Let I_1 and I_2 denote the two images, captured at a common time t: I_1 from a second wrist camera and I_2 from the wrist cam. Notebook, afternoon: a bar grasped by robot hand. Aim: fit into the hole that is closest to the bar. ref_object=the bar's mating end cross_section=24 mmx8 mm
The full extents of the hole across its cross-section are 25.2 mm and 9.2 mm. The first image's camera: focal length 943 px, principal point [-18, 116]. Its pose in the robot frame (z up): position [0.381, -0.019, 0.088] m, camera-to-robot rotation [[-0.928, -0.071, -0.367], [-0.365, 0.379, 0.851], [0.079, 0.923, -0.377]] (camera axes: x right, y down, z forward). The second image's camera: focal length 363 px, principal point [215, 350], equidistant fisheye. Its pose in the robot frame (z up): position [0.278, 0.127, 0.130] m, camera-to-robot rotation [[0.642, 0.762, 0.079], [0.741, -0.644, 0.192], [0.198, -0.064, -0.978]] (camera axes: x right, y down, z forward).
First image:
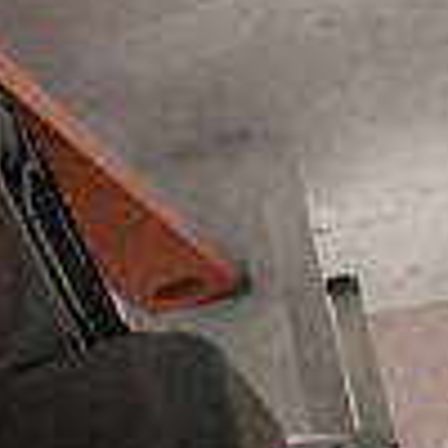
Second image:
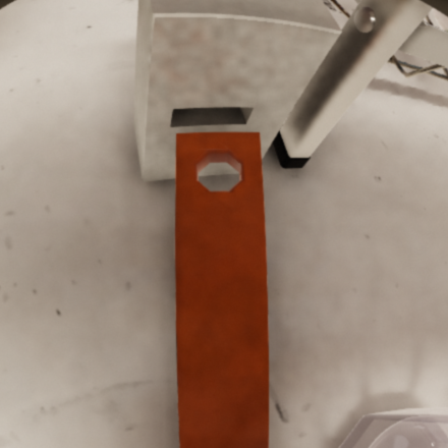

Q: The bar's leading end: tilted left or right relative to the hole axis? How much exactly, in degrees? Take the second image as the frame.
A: right, 11 degrees
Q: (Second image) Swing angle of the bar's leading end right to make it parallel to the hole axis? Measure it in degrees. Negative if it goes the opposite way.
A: -11
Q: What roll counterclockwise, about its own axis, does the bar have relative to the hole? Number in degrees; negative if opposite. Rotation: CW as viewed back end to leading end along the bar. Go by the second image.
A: 12
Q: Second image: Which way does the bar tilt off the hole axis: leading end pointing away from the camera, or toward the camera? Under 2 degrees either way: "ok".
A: toward
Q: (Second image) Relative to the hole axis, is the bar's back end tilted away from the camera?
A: yes
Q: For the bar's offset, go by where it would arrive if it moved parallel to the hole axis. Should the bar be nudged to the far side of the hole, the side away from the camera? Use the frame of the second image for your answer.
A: Yes
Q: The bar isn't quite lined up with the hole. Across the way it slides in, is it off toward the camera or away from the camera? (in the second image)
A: toward
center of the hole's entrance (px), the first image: [206, 286]
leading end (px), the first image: [190, 287]
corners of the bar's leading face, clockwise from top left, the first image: [144, 290], [228, 256], [239, 284], [153, 318]
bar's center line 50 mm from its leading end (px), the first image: [114, 231]
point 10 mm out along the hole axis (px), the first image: [188, 281]
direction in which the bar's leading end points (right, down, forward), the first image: [0.50, 0.39, 0.77]
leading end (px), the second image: [218, 138]
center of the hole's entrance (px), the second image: [211, 116]
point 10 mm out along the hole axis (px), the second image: [218, 140]
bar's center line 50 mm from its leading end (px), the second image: [221, 303]
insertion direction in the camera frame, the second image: [-0.19, -0.98, 0.03]
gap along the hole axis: 10.1 mm
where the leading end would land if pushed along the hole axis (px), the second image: [211, 113]
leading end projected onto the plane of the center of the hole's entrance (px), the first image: [208, 292]
